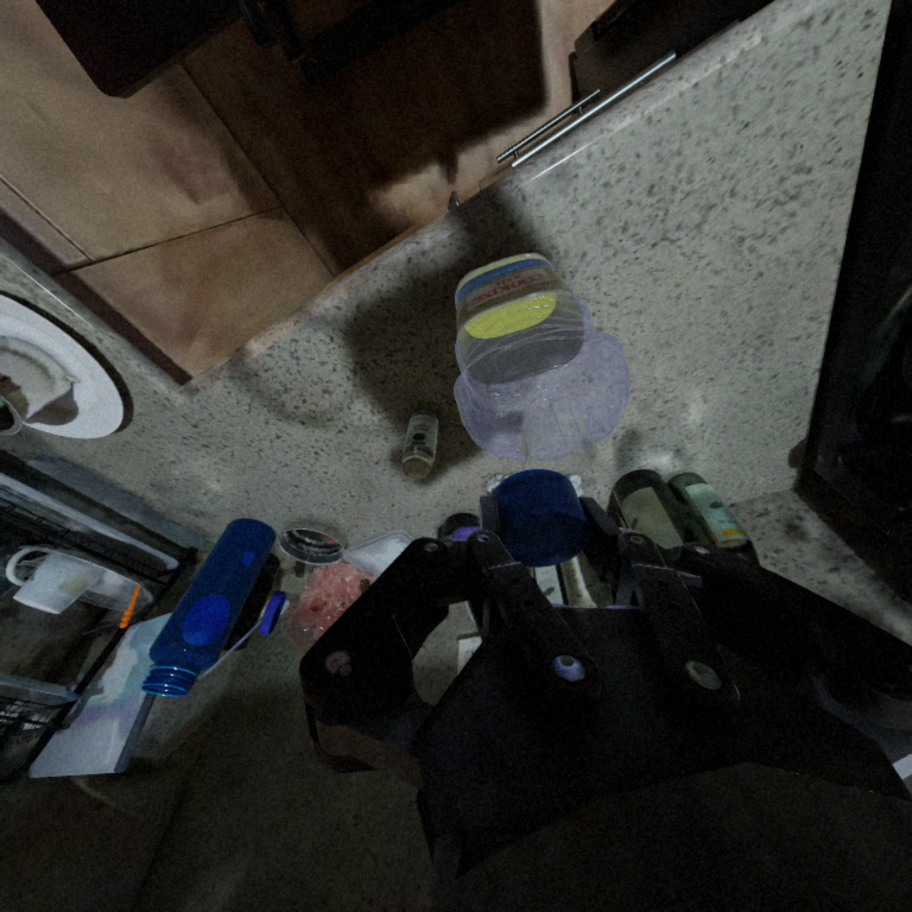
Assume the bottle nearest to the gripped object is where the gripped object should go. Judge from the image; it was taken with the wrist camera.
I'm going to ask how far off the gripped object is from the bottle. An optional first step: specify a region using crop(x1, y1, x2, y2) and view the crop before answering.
crop(400, 360, 640, 600)
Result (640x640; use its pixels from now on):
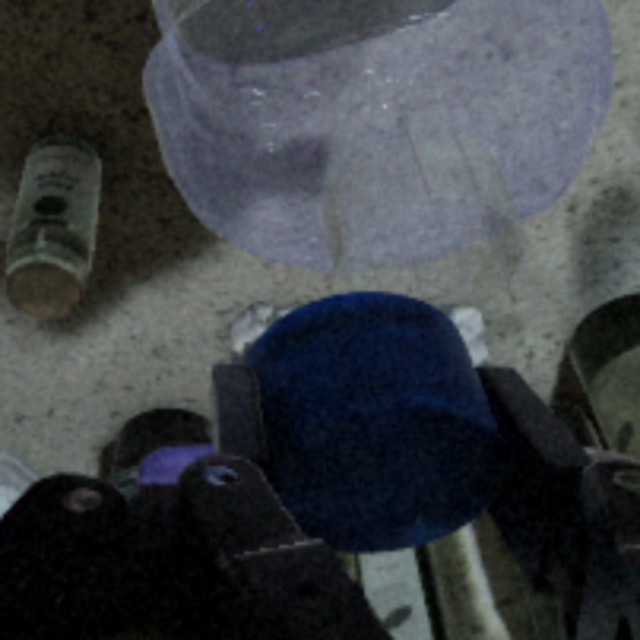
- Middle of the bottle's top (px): [431, 266]
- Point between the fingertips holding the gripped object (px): [356, 409]
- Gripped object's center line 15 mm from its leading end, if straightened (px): [364, 433]
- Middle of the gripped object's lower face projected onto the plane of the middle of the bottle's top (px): [340, 311]
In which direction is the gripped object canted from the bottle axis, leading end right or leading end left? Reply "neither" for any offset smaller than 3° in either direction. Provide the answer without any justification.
neither
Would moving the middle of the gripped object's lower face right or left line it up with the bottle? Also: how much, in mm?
18.8 mm right
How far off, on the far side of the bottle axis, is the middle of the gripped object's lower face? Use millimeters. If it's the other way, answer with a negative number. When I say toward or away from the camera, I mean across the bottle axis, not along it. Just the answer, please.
6.3
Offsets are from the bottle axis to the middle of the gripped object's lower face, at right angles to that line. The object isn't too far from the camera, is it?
Yes, it is.
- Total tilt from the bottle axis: 2°
